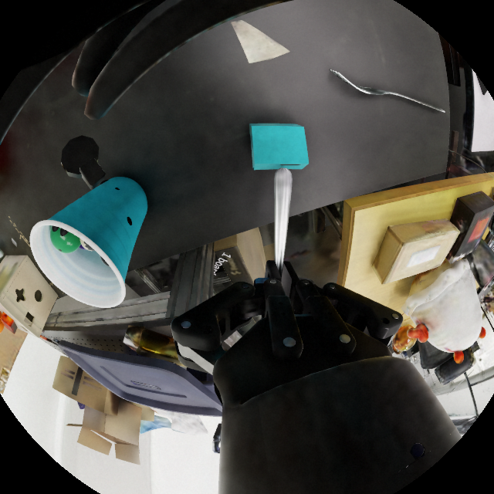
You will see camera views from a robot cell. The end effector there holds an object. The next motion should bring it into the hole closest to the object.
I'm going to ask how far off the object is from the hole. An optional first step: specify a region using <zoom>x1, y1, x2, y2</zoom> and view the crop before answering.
<zoom>240, 140, 340, 240</zoom>
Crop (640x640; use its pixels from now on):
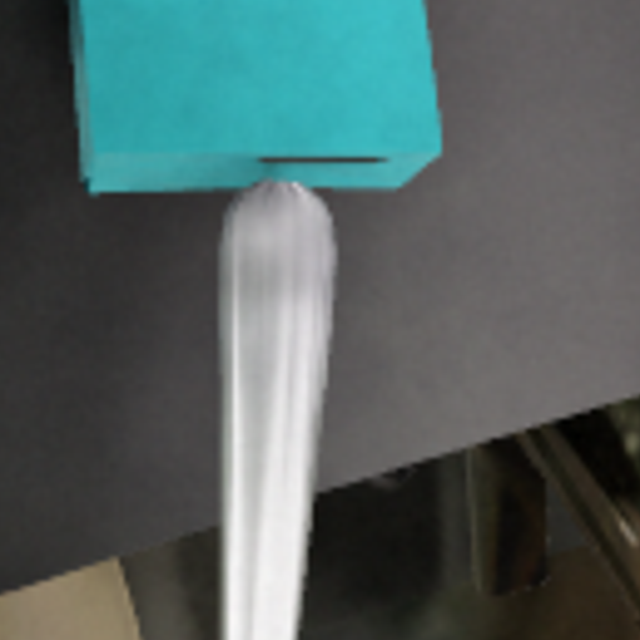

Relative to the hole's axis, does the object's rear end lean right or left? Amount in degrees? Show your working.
Leading end at (279, 181)
50 mm back along its center line: (268, 560)
If it were straight, that would be at (307, 561)
The difference has a component of 39.7 px left
At about 7.73 px/mm, that's 39.7 / 7.73 = 5.1 mm
Its rear end leans asin(5.1 / 50) = 6° that way, so its leading end points right
Answer: Left, 6 deg

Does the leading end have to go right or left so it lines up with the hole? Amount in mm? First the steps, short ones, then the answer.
Leading end at (279, 181), hole at (323, 160)
Gap along the axis ≈ 2.5 mm
Pushed straight in, it lands at (278, 163)
Its miss has a component of 45.8 px left
Scale that way ≈ 7.67 px/mm
Offset = 45.8 / 7.67 = 6.0 mm
Answer: Right, 6.0 mm

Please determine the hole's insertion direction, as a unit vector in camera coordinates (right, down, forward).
[-0.07, -0.99, -0.13]

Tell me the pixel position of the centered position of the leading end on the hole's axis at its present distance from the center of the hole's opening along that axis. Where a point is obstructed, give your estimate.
(325, 178)

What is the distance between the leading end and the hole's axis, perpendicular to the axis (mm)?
6.0 mm
